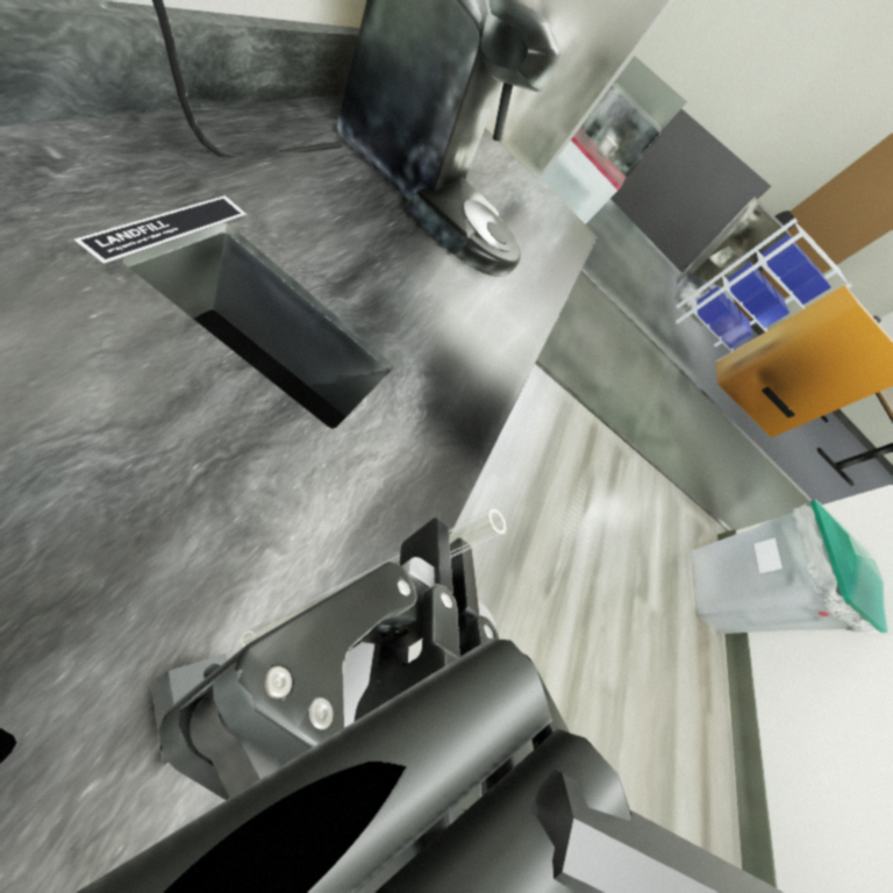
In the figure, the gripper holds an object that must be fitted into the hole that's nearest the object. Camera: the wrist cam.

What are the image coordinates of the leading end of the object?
(248,639)
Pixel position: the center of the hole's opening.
(213,673)
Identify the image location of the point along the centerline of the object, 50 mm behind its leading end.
(287,620)
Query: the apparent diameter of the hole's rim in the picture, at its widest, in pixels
21 px
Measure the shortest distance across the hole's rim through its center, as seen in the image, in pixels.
18 px
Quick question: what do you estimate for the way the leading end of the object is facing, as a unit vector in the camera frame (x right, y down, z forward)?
[-0.71, 0.46, 0.53]
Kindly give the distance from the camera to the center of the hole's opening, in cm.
34.6 cm
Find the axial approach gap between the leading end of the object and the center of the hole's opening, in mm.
35.2 mm
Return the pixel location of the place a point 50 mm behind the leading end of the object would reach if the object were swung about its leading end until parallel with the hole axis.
(287,605)
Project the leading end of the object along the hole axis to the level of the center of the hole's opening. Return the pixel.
(223,660)
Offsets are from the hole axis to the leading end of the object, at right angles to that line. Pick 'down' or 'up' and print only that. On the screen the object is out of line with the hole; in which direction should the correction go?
down
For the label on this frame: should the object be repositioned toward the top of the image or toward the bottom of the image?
Bottom
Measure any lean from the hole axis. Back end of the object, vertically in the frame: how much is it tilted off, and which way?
9°, down
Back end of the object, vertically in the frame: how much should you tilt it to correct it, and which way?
9°, up
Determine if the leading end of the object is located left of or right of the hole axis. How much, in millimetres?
right, 2.7 mm
